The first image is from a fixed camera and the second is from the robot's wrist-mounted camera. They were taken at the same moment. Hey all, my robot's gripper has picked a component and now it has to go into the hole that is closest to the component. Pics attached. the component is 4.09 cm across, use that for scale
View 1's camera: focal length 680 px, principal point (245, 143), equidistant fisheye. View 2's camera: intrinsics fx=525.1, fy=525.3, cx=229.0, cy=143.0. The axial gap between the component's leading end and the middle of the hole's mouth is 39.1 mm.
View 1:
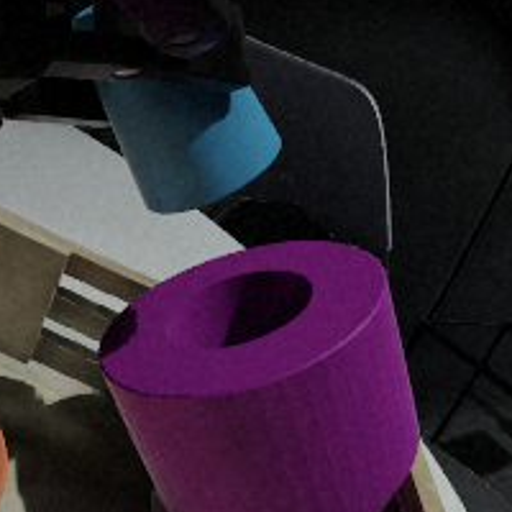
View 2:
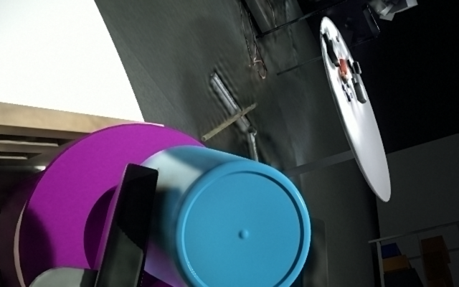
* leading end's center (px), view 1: (212, 171)
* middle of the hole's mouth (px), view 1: (238, 306)
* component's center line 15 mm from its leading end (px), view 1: (188, 123)
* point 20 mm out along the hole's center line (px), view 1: (217, 244)
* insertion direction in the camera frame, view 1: [0.28, 0.93, 0.22]
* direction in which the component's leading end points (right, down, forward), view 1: [0.41, 0.85, 0.34]
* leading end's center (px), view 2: (187, 213)
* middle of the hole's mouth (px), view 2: (145, 237)
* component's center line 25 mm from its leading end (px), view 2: (208, 221)
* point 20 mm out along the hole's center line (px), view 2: (160, 234)
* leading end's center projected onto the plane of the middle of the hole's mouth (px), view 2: (152, 222)
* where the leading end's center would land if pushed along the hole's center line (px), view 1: (251, 296)

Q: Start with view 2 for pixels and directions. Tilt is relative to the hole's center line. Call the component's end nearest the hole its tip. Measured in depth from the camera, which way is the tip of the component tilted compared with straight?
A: Away from the camera

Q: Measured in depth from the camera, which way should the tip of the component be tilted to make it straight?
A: Toward the camera

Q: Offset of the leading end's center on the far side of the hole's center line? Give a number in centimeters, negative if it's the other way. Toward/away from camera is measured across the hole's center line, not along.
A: 0.39

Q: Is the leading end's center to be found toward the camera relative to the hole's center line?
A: no

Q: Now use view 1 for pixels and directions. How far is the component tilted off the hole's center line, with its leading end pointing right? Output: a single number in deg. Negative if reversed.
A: 9
